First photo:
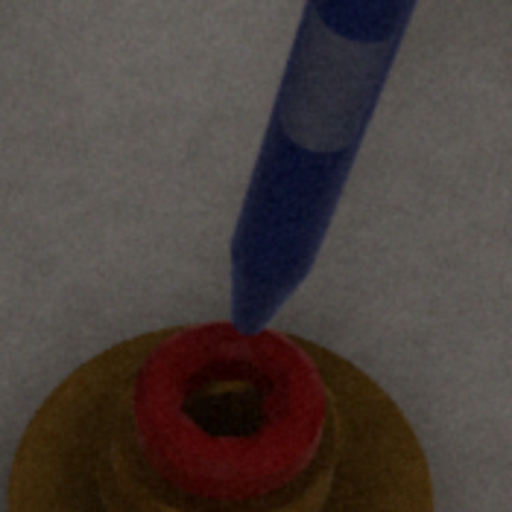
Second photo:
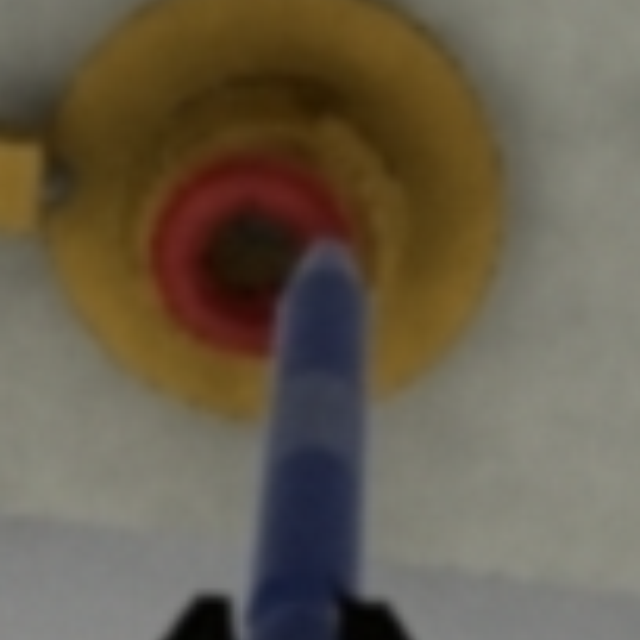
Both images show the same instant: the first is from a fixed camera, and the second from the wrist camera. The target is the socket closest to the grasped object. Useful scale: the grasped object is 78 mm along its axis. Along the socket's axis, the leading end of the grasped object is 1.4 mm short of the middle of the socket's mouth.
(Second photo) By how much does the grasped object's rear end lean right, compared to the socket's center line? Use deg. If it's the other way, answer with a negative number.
5
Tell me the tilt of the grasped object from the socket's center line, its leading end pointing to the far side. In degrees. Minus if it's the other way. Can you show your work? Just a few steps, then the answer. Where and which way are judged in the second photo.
If it were straight, the grasped object would be seen about 17° from end-on
It's seen about 25° from end-on
Its rear end leans 25 - 17 = 8° to the far side, so its leading end points to the near side
So: -8
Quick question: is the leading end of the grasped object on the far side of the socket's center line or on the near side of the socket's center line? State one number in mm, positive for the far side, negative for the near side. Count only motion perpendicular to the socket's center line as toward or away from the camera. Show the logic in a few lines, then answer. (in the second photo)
The second photo: leading end at (329, 255), socket at (250, 263)
The first photo: leading end at (247, 321), socket at (230, 390)
Let g be the gap along the axis, d the offset away from the second photo's camera, and s the offset to the right in the second photo
s ≈ 6.3 mm
In the second photo it looks -3.2 mm out along the axis: 0.3 g + 0.95 d - 0.04 s = -3.2
In the first photo it looks 6.6 mm out along the axis: 0.56 g - 0.52 d + 0.64 s = 6.6
Solving: g = 1.3 mm, d = -3.5 mm
So: -3.5
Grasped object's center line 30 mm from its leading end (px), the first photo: (325, 103)
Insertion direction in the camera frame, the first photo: [-0.03, 0.51, 0.86]
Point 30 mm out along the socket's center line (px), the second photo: (207, 373)
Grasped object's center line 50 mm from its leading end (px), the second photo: (307, 558)
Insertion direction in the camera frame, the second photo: [0.04, -0.30, 0.95]
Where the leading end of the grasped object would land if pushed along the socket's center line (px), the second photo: (330, 250)
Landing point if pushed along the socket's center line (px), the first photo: (247, 330)
